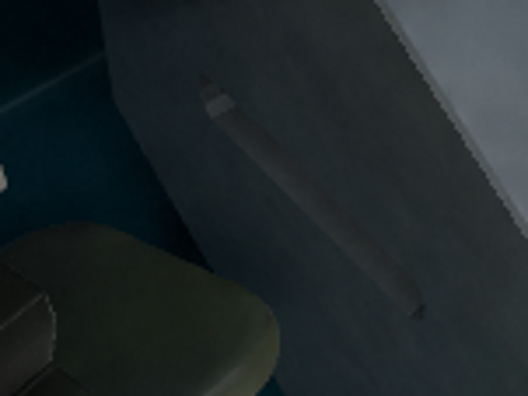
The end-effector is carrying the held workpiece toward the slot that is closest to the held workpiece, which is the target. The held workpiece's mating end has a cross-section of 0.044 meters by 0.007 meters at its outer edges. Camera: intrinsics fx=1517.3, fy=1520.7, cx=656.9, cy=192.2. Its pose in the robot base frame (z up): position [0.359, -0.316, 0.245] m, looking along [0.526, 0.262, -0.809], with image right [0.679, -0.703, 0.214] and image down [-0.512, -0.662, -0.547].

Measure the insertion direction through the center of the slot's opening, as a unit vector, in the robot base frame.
[1.00, 0.00, 0.00]
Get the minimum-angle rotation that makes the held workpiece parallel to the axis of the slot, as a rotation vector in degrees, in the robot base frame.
[0, -6, -8]
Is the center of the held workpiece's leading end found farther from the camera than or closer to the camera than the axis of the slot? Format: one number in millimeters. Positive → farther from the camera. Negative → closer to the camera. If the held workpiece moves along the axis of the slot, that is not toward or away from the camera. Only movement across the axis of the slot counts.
-0.1
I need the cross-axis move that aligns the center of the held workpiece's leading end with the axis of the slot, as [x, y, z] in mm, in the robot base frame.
[0.0, -0.3, -0.2]
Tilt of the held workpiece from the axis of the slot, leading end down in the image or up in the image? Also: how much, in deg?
up, 5°
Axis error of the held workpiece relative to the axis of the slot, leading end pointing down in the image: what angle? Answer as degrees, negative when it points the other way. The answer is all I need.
-5
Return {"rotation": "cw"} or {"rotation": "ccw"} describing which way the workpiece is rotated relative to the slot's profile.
{"rotation": "ccw"}
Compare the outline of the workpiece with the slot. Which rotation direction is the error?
Counterclockwise
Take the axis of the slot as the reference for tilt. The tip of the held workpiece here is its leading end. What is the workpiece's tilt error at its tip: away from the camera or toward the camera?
The tip is off by 9° away from the camera.
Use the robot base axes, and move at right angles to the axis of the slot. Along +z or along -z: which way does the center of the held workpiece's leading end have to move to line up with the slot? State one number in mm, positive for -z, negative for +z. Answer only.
0.2
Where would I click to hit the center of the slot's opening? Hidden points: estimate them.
[307, 194]
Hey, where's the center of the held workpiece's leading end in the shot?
[186, 269]
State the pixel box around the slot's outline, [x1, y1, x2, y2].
[198, 73, 424, 320]
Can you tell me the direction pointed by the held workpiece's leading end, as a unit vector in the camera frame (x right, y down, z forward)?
[0.55, -0.54, 0.64]
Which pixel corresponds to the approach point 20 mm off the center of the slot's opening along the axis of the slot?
[178, 277]
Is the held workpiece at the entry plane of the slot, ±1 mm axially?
no
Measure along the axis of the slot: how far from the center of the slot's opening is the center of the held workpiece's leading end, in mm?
18.7 mm
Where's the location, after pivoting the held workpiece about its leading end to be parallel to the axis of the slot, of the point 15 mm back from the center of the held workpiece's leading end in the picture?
[80, 337]
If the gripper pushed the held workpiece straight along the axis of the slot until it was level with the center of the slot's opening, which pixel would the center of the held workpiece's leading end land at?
[306, 192]
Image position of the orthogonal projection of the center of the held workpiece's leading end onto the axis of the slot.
[187, 271]
